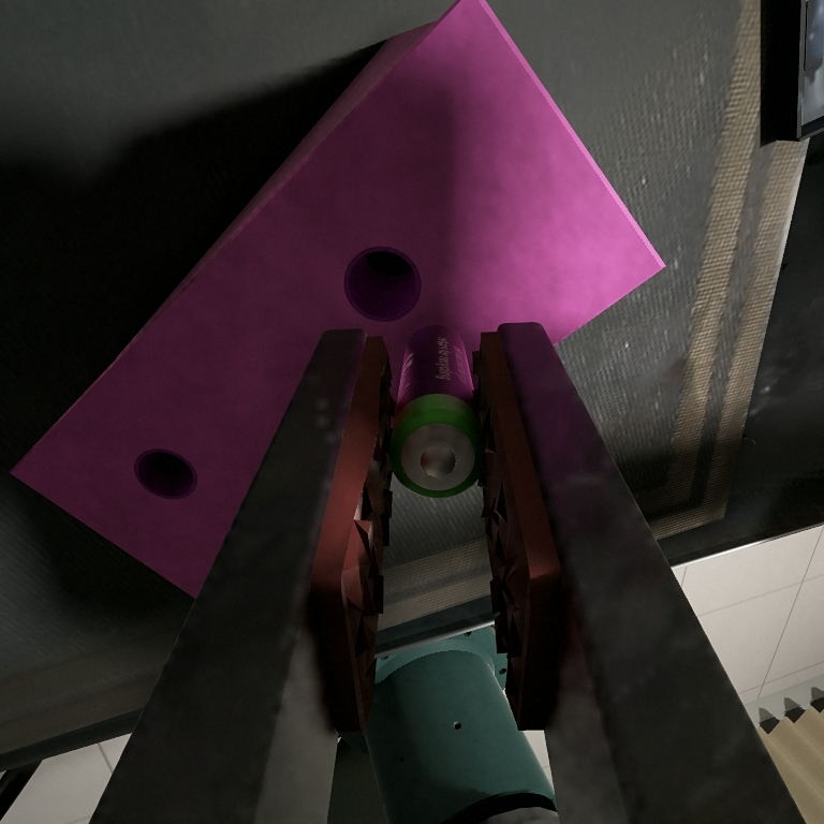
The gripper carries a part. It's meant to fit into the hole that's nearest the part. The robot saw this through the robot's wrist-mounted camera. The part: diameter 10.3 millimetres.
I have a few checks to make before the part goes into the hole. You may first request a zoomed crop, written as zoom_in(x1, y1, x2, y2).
zoom_in(230, 200, 560, 530)
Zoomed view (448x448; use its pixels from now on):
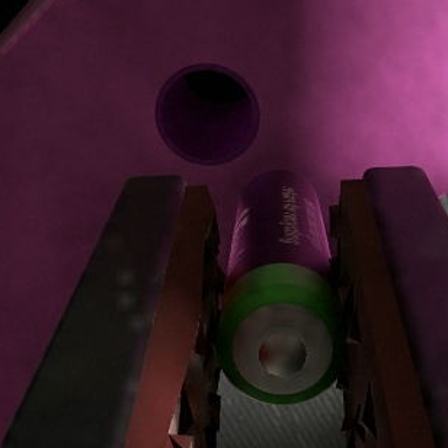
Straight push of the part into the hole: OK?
No. Swing the part's tail end 10.2° away from the viewer, pivoting on its leading end. Move the part 1.10 cm to the left and 0.56 cm toward the viewer. Then slide it straight in.
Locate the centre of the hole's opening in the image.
(207,116)
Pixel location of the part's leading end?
(278,207)
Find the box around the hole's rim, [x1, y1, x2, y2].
[161, 70, 253, 159]
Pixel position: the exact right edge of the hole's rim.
(253,122)
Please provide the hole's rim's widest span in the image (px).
93 px
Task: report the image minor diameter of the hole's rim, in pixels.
88 px
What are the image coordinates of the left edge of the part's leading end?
(238,202)
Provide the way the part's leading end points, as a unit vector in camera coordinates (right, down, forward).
[0.03, -0.35, 0.94]
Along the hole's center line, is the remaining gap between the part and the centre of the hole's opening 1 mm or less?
no
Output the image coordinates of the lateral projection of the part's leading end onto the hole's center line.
(197,155)
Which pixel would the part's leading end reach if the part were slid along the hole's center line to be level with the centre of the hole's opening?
(279,163)
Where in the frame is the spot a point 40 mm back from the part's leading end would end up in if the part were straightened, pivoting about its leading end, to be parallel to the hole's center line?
(276,407)
